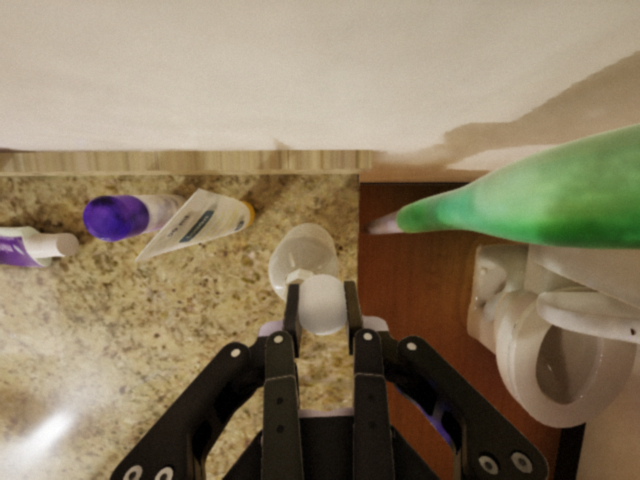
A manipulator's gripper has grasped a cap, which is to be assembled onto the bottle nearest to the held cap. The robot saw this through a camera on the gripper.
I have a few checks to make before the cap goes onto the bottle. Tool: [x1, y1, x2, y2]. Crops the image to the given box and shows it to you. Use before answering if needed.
[240, 240, 380, 380]
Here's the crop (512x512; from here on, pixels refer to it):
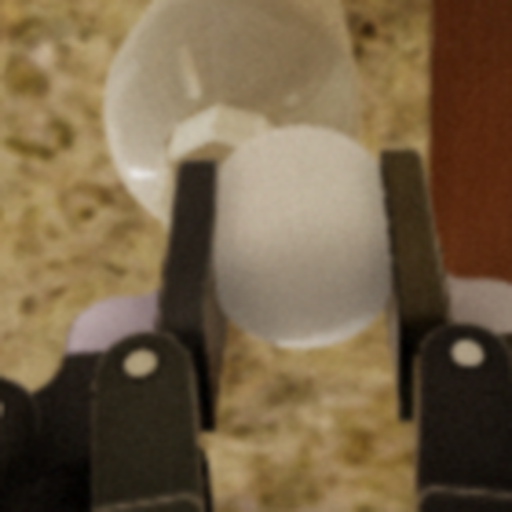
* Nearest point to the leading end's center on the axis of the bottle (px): [216, 210]
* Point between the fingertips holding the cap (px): [301, 199]
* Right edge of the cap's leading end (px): [386, 201]
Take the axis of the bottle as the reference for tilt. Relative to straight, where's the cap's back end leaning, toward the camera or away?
It's leaning away from the camera.
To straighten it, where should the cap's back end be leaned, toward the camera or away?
It should be leaned toward the camera.
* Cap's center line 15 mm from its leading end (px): [302, 257]
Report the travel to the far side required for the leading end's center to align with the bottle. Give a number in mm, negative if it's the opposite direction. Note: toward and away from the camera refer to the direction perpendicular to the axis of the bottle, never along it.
3.6
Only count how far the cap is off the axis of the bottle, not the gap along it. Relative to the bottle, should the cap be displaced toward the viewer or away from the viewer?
Away from the viewer
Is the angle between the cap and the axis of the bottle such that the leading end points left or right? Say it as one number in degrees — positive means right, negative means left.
-2
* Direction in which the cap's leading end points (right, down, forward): [-0.01, -0.45, 0.89]
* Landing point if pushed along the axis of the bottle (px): [300, 183]
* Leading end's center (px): [300, 196]
